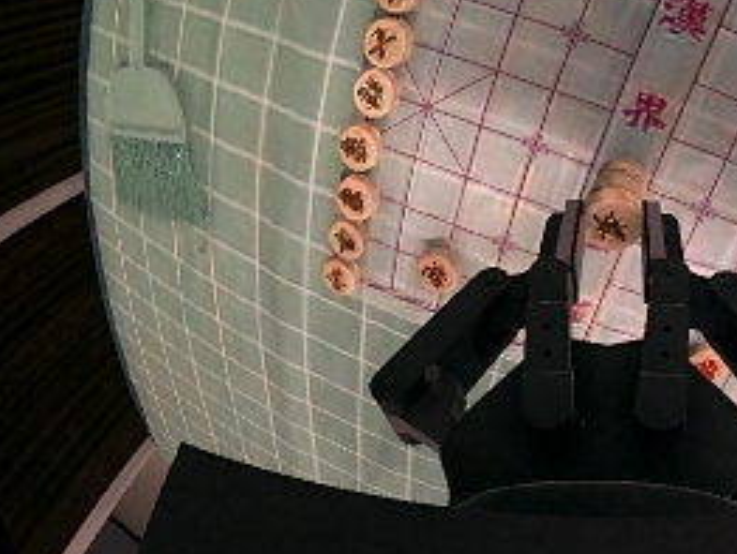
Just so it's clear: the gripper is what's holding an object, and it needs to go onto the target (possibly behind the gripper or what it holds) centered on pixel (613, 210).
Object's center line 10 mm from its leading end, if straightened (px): (611, 221)

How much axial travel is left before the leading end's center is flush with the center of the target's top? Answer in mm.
Can't tell exactly at this size: roughly 0 to 9 mm. A closer look would help.
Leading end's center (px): (613, 212)

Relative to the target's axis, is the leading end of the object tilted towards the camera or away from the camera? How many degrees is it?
Hard to tell from this view: somewhere between 32° towards and 2° towards. I'd look again from closer, or from another side.
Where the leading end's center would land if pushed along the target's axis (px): (614, 206)

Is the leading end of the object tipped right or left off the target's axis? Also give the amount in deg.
Hard to tell from this view: probably between 9° left and 19° right. A closer look or another angle would help.
